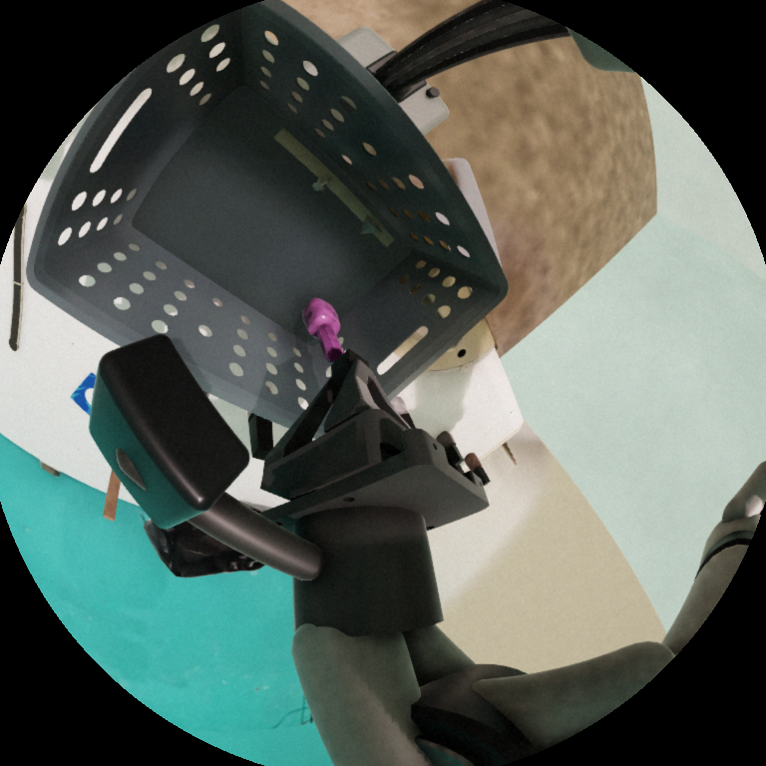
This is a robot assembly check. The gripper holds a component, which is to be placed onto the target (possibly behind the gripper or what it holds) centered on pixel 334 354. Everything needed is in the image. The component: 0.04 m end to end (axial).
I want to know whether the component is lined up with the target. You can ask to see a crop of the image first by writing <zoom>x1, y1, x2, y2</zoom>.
<zoom>300, 300, 400, 400</zoom>
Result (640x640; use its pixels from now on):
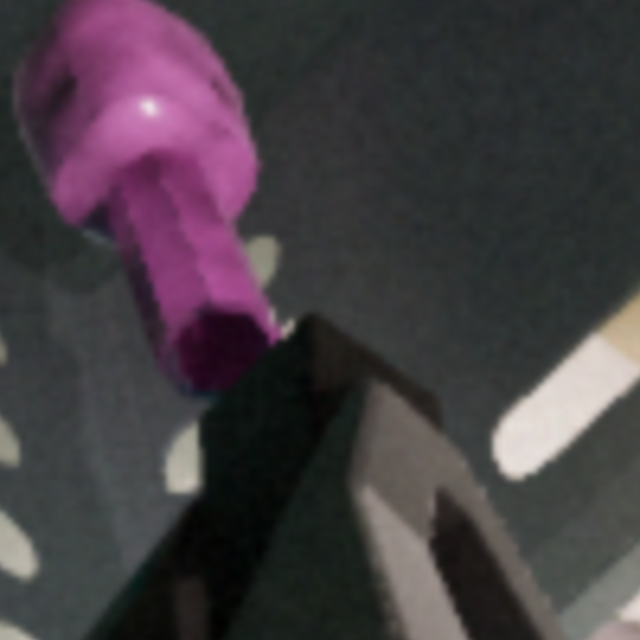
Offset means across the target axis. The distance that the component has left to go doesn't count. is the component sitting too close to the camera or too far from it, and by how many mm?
too close to the camera, 2.1 mm
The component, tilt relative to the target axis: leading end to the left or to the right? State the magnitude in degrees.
13° right
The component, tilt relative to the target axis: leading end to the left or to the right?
right
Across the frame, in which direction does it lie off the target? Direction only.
right
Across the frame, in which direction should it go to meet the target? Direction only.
left
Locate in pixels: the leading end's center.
[319, 414]
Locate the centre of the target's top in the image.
[220, 351]
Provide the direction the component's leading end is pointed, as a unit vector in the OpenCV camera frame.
[-0.11, -0.66, 0.75]
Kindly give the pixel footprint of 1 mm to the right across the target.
8.5
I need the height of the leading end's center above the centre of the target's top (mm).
20.2
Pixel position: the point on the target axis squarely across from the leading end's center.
[260, 454]
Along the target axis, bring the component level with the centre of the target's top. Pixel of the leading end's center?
[275, 312]
